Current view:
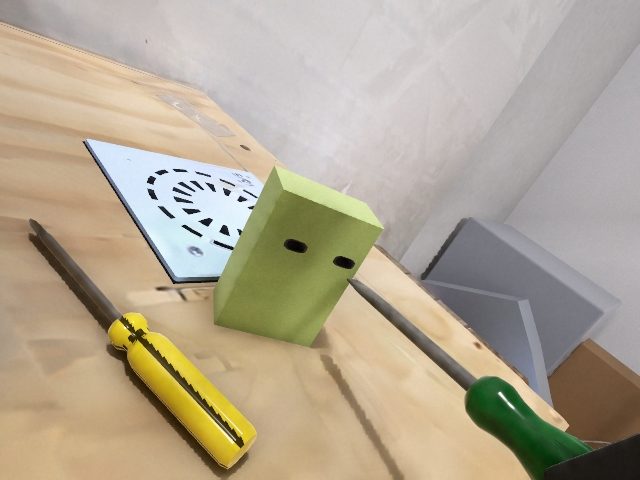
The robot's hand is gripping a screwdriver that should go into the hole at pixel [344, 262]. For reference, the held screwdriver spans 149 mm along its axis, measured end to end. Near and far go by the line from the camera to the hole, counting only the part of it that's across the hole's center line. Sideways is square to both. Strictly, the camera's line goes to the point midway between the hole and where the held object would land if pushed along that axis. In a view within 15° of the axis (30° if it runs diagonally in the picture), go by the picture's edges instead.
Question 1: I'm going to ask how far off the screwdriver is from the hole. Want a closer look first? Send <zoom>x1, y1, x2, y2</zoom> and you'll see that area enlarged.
<zoom>310, 230, 410, 330</zoom>
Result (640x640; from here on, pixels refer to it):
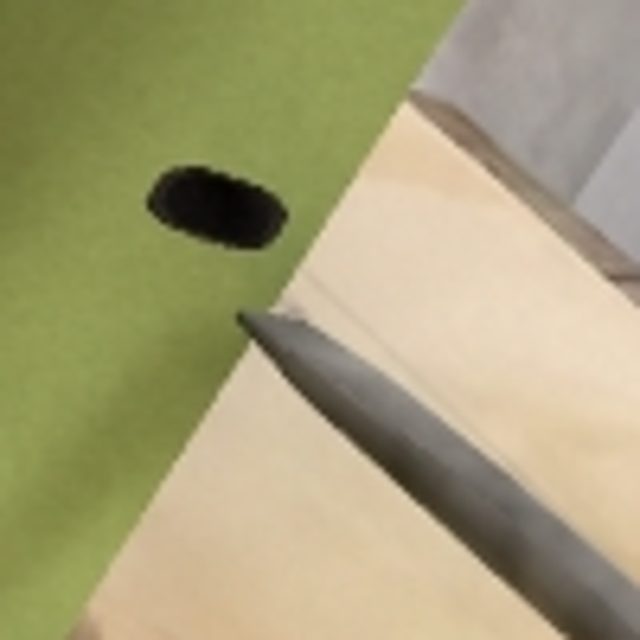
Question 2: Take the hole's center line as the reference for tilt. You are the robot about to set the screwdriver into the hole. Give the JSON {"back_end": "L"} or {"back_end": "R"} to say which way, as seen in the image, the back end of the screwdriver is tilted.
{"back_end": "R"}
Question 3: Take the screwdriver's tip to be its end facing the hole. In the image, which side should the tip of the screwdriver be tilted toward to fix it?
Right
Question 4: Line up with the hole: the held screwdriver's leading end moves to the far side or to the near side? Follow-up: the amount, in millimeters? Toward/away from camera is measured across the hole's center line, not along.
near side, 9.9 mm
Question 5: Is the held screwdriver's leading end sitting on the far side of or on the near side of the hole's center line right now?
far side
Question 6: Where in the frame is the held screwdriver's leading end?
(270, 319)
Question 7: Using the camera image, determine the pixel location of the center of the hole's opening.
(218, 208)
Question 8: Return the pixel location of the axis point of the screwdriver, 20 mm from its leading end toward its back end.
(428, 462)
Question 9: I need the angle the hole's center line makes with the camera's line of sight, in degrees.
37 degrees
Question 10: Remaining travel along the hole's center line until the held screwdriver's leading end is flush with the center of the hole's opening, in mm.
2.3 mm
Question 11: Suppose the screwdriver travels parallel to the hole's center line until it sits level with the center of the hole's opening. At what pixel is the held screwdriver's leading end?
(261, 302)
